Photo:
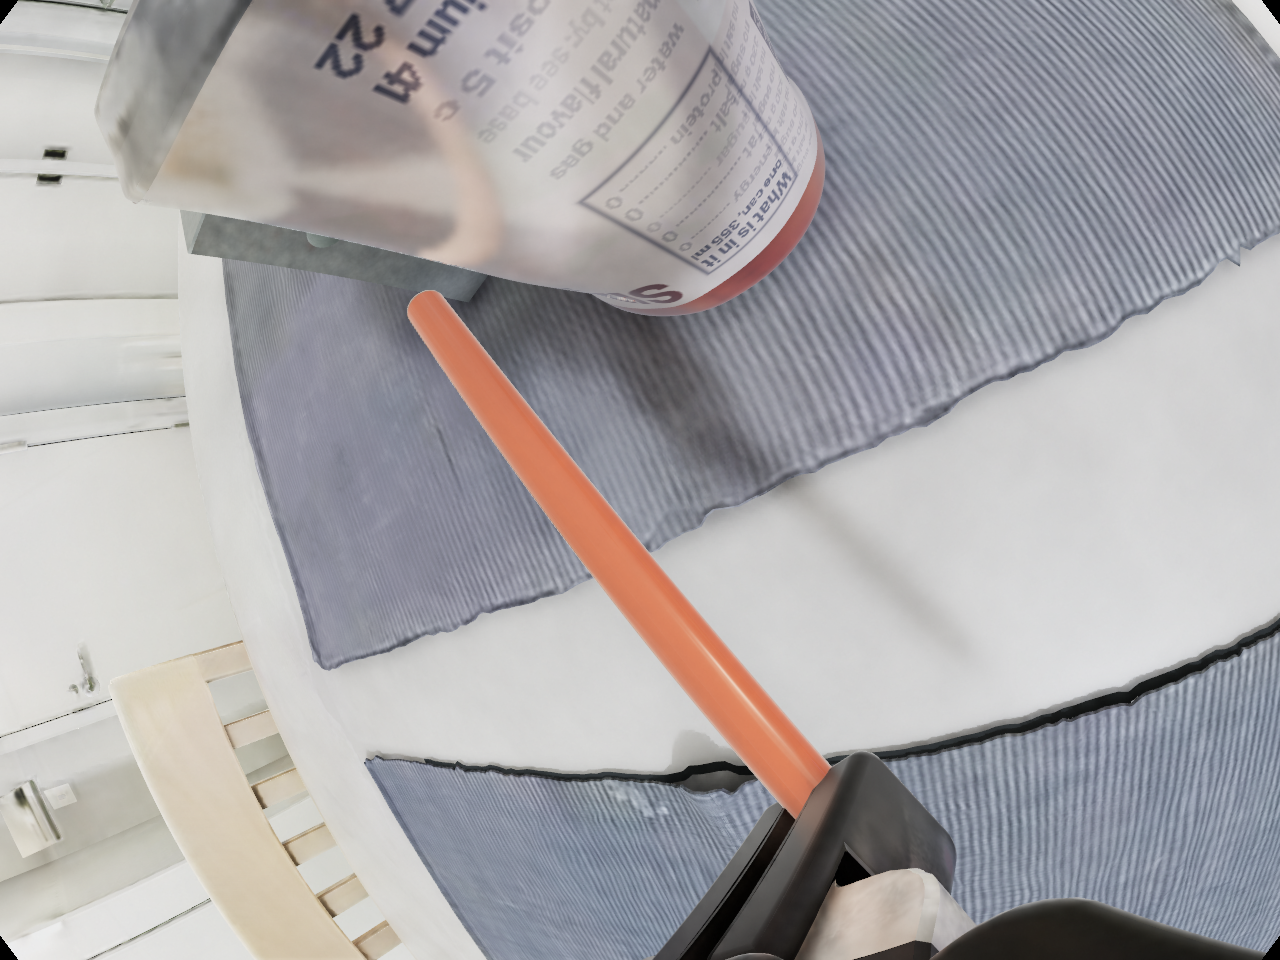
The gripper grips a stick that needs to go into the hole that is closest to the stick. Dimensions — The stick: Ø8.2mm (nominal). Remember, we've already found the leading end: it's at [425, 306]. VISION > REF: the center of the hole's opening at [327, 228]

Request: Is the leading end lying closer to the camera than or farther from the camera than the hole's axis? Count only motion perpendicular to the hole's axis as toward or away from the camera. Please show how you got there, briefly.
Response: Leading end at [425, 306], hole at [327, 228]
Gap along the axis ≈ 35.5 mm
Pushed straight in, it lands at [364, 219]
Its miss has a component of 13.2 px farther from the camera
Scale that way ≈ 3.16 px/mm
Offset = 13.2 / 3.16 = 4.2 mm
Answer: Farther
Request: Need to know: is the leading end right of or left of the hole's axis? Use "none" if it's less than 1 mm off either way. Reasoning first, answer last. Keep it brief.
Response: Leading end at [425, 306], hole at [327, 228]
Gap along the axis ≈ 35.5 mm
Pushed straight in, it lands at [364, 219]
Its miss has a component of 36.2 px right
Scale that way ≈ 4.3 px/mm
Offset = 36.2 / 4.3 = 8.4 mm
Answer: Right
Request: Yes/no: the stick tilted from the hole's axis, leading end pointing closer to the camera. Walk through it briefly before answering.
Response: If it were straight, the stick would be seen about 50° from end-on
It's seen about 40° from end-on
Its rear end leans 50 - 40 = 10° closer to the camera, so its leading end points farther from the camera
Answer: No
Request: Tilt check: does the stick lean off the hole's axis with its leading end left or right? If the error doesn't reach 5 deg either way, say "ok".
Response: ok
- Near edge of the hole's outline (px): [317, 214]
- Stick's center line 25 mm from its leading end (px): [479, 381]
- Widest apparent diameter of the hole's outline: 46 px
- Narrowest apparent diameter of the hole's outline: 34 px
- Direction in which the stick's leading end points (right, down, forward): [-0.61, -0.70, 0.37]
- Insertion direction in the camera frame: [-0.62, -0.76, 0.21]
